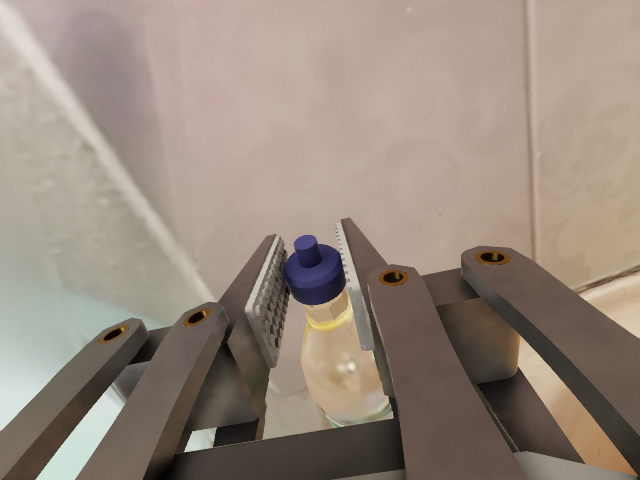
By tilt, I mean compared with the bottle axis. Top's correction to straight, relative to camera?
14.1° away from the camera.
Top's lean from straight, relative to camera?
14.1° toward the camera.
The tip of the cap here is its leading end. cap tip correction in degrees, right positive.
5.7
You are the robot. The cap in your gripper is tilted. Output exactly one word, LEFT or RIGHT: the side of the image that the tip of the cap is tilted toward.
LEFT
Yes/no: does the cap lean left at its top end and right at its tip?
no
